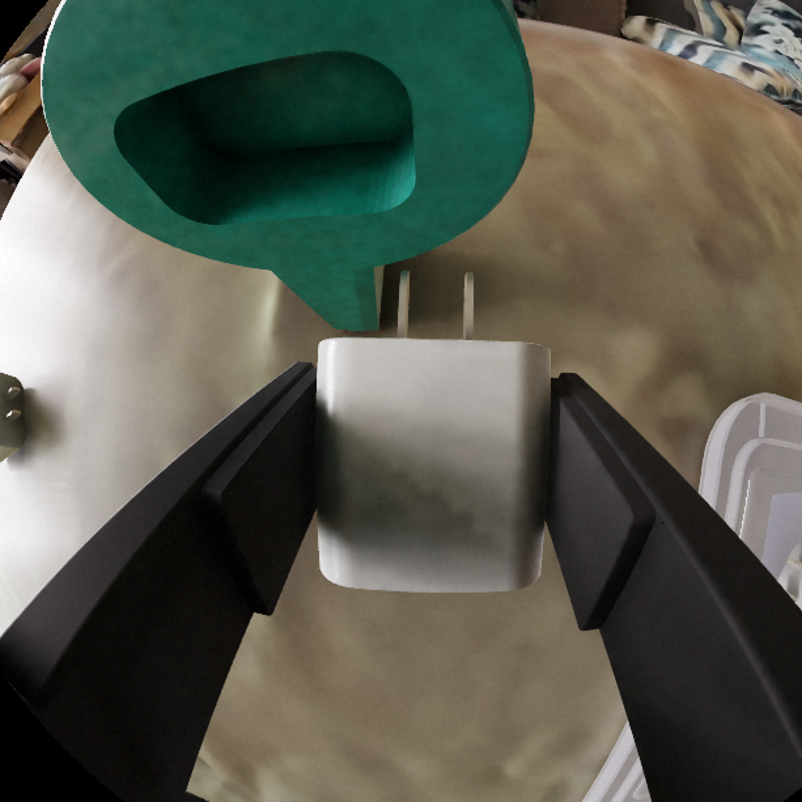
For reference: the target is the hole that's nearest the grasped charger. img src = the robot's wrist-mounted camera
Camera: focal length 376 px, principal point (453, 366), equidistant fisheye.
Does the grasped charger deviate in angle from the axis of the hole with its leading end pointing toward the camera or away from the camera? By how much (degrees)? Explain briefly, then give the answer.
If it were straight, the grasped charger would be seen about 62° from end-on
It's seen about 71° from end-on
Its rear end leans 71 - 62 = 9° away from the camera, so its leading end points toward the camera
=> toward, 9°
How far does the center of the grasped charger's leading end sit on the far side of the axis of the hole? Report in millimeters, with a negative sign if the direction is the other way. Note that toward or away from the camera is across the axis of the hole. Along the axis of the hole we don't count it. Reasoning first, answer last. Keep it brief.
Leading end at (437, 271), hole at (257, 157)
Gap along the axis ≈ 4.7 mm
Pushed straight in, it lands at (437, 252)
Its miss has a component of 72.7 px away from the camera
Scale that way ≈ 3.36 px/mm
Offset = 72.7 / 3.36 = 21.6 mm
=> 21.6
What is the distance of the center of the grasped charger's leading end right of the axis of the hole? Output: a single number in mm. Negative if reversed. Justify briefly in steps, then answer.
Leading end at (437, 271), hole at (257, 157)
Gap along the axis ≈ 4.7 mm
Pushed straight in, it lands at (437, 252)
Its miss has a component of 194.8 px right
Scale that way ≈ 5.71 px/mm
Offset = 194.8 / 5.71 = 34.1 mm
=> 34.1
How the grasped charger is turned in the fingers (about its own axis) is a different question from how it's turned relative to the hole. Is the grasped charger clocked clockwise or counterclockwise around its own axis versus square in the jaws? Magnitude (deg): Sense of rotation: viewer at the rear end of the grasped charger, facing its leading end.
clockwise, 1°
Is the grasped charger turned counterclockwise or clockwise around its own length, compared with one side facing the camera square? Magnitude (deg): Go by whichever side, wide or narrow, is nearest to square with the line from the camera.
0°
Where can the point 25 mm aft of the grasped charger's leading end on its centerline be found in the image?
(433, 397)
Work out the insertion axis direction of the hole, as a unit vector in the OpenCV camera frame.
[0.01, -0.97, 0.23]
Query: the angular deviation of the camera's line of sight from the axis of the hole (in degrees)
49°
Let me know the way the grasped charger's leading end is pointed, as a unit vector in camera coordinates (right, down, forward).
[0.02, -1.00, 0.08]
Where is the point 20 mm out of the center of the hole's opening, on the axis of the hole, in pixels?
(219, 274)
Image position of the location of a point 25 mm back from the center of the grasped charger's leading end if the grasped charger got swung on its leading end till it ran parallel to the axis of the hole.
(433, 396)
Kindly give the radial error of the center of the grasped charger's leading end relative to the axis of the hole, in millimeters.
40.4 mm
